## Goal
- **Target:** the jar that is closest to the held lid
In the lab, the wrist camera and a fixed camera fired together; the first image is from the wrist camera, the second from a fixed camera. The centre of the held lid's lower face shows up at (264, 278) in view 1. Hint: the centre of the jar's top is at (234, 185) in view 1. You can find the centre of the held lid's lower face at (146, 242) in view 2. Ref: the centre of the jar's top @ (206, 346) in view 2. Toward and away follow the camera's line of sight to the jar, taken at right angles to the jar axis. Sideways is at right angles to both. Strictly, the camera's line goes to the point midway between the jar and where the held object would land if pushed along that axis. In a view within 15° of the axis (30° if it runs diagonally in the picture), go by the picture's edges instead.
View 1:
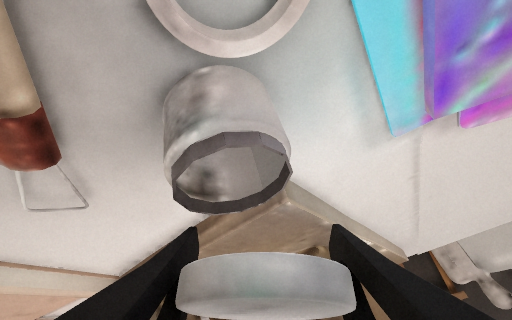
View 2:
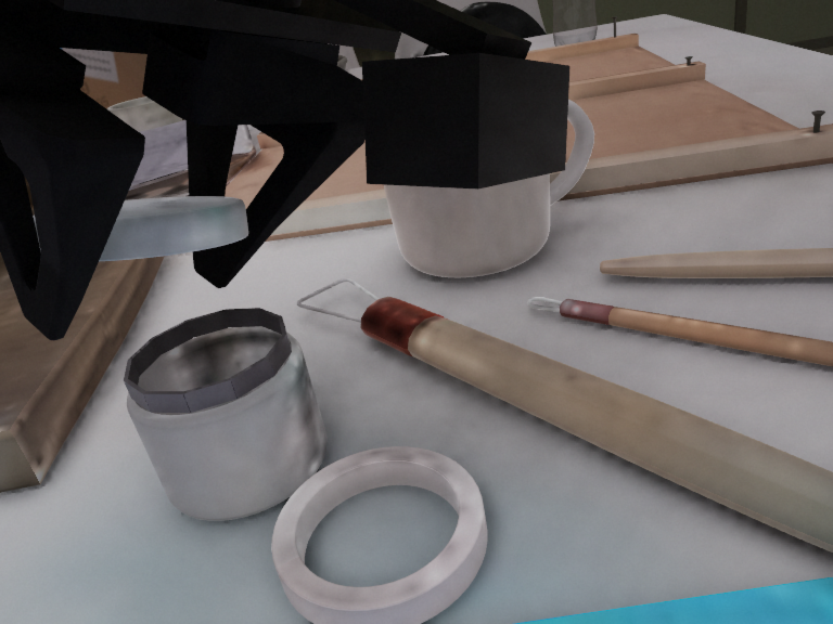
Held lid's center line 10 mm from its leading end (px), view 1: (264, 309)
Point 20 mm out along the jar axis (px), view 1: (243, 226)
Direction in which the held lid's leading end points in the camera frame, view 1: [0.01, -0.79, 0.61]
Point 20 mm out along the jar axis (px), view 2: (187, 293)
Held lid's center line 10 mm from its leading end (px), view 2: (141, 209)
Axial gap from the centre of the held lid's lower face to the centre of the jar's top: 39 mm
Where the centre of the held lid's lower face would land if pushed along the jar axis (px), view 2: (188, 350)
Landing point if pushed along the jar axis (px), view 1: (243, 189)
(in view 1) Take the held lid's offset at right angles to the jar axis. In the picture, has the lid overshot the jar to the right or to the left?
It has overshot to the right.
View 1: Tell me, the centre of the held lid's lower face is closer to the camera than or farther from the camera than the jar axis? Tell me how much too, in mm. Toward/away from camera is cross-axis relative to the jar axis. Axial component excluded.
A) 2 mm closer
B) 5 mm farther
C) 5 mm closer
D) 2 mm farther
B
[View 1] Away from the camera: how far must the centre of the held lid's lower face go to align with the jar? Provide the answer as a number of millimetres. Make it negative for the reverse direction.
-5
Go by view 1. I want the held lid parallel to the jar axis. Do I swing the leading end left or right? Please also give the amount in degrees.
Left, 14.1 degrees
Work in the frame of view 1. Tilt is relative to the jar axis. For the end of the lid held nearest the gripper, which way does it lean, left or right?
left
